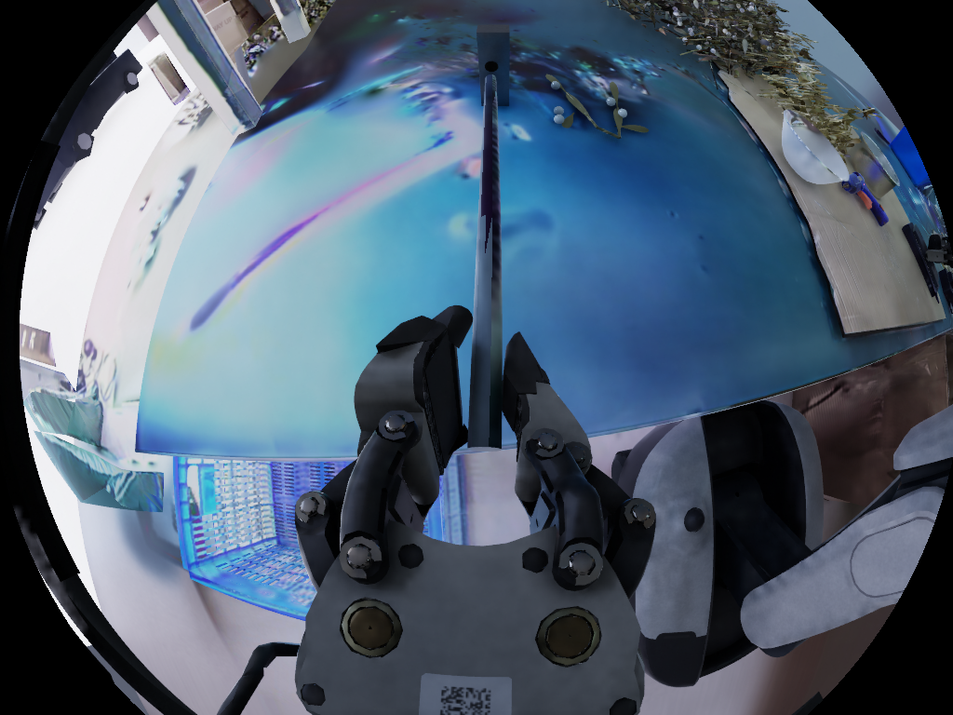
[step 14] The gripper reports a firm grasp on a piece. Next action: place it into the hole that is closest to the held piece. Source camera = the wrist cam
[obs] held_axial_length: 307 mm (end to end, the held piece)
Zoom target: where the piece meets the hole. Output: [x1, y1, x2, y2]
[450, 30, 550, 130]
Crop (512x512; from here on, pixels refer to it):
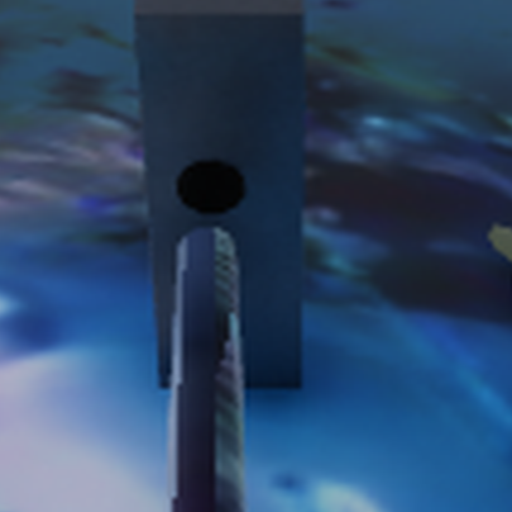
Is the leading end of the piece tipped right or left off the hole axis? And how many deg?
1° left
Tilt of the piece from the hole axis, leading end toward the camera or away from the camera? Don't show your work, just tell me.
away
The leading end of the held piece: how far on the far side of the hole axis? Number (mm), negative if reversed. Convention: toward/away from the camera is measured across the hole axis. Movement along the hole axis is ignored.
7.6
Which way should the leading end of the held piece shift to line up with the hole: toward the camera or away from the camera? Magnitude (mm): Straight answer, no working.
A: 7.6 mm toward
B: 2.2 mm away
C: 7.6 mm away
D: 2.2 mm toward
A
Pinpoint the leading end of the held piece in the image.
(207, 251)
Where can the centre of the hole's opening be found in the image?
(211, 187)
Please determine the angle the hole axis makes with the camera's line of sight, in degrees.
27
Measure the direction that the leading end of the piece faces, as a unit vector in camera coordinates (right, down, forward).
[0.03, -0.92, 0.40]
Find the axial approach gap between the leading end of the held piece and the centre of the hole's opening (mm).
13.5
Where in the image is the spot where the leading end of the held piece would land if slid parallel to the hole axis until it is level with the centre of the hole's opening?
(209, 220)
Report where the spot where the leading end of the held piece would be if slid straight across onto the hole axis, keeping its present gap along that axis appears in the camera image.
(209, 218)
